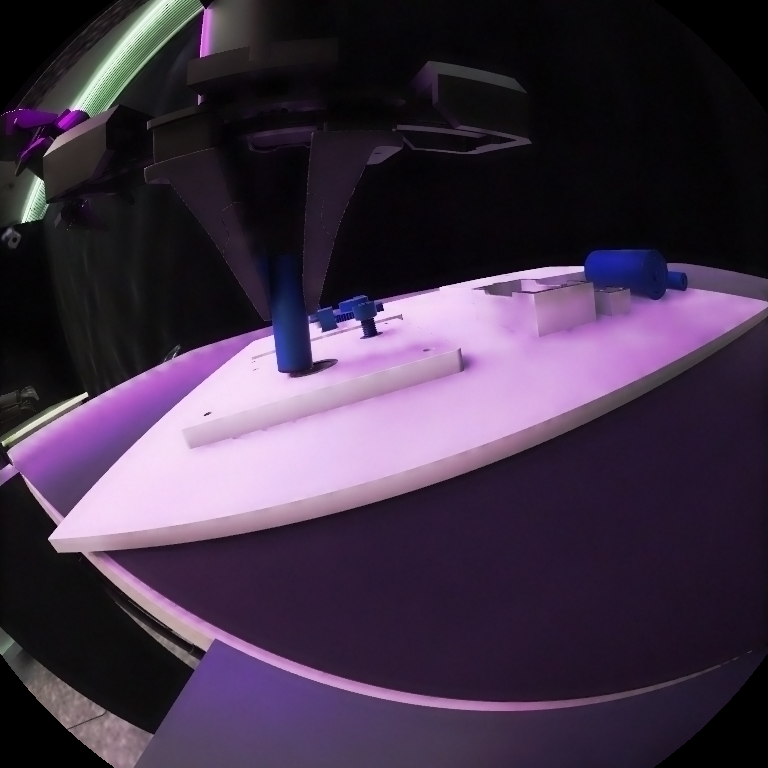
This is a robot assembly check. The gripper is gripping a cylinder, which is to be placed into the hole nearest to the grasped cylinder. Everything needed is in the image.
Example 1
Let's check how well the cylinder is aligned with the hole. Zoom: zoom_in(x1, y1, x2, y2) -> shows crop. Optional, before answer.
zoom_in(150, 230, 340, 420)
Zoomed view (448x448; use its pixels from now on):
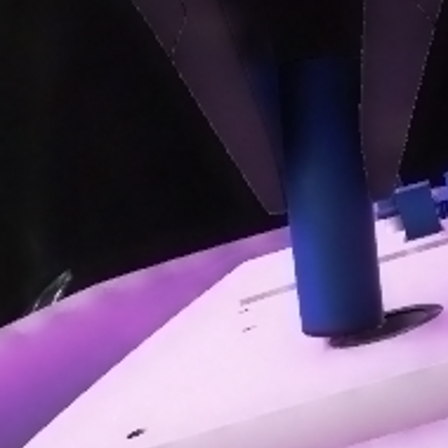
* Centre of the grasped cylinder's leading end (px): x=343, y=328
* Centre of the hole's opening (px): x=385, y=324
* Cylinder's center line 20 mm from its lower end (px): x=332, y=220
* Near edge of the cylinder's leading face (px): x=345, y=336
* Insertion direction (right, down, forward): [0.23, 0.92, 0.32]
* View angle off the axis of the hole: 77.3 degrees
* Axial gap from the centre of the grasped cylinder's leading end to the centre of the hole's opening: 1.7 mm
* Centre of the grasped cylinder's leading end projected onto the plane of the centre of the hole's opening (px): x=346, y=337
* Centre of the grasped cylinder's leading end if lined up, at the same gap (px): x=383, y=315
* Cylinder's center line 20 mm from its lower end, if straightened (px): x=311, y=225

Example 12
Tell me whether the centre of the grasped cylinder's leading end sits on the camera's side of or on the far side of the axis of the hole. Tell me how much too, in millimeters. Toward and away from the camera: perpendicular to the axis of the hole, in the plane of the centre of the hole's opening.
0.1 mm to the camera's side

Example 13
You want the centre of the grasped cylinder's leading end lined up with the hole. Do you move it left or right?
Right

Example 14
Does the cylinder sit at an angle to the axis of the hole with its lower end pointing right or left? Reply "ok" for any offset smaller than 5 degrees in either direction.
Left

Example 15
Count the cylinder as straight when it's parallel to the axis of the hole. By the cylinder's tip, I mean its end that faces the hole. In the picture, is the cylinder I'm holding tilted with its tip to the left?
Yes

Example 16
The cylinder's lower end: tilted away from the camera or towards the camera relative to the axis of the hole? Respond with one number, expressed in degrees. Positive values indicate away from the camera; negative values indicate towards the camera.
-2.1

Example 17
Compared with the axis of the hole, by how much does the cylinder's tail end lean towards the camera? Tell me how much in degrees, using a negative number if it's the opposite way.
-2.1
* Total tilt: 11.1 degrees
